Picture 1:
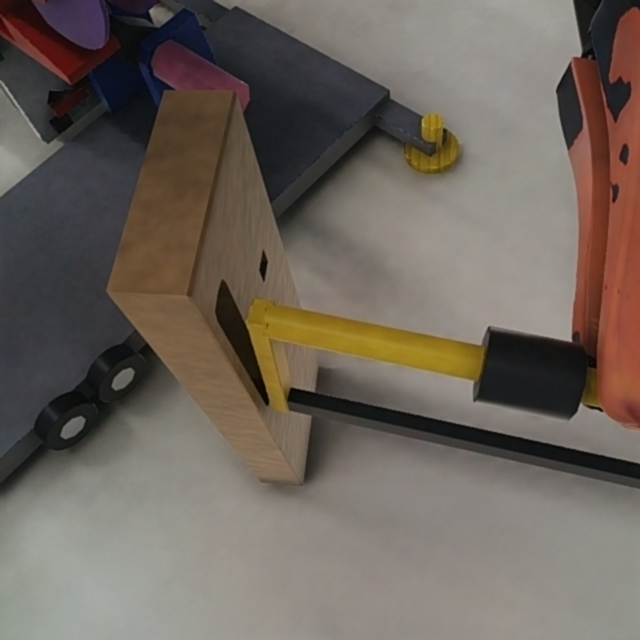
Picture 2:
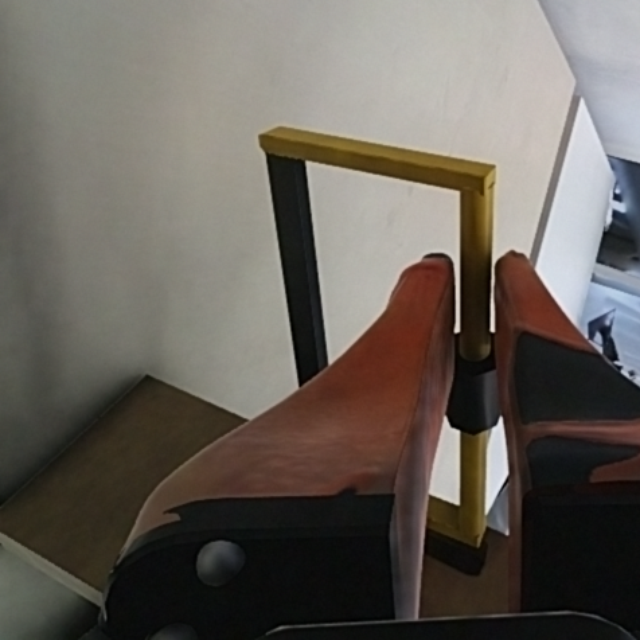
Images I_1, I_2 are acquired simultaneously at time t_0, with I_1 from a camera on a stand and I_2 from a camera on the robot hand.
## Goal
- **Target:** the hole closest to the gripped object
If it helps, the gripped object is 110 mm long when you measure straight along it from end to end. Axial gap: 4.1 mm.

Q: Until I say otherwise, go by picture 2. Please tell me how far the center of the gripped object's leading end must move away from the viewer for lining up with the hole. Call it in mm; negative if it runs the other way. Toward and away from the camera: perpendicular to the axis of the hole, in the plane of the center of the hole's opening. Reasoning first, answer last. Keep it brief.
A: Picture 2: leading end at [392, 501], hole at [391, 517]
Picture 1: leading end at [264, 362], hole at [248, 352]
Let g be the gap along the axis, d the offset away from picture 2's camera, and s the offset to the right in picture 2
s ≈ 0.6 mm
In picture 2 it looks 3.6 mm out along the axis: 0.42 g + 0.91 d = 3.6
In picture 1 it looks 3.9 mm out along the axis: 0.97 g + 0.05 d - 0.25 s = 3.9
Solving: g = 4.1 mm, d = 2.1 mm
Final answer: -2.1
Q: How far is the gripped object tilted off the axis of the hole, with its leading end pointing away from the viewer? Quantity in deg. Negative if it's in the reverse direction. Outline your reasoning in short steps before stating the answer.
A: If it were straight, the gripped object would be seen about 26° from end-on
It's seen about 34° from end-on
Its tail end leans 34 - 26 = 8° away from the viewer, so its leading end points toward the viewer
Final answer: -8
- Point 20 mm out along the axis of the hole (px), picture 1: [332, 357]
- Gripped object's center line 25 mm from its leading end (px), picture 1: [369, 385]
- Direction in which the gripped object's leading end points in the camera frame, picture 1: [-0.97, -0.20, 0.13]
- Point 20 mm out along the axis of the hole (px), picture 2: [389, 479]
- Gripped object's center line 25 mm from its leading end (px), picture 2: [388, 438]
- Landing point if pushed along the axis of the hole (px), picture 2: [393, 509]
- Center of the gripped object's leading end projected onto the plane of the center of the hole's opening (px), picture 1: [247, 361]
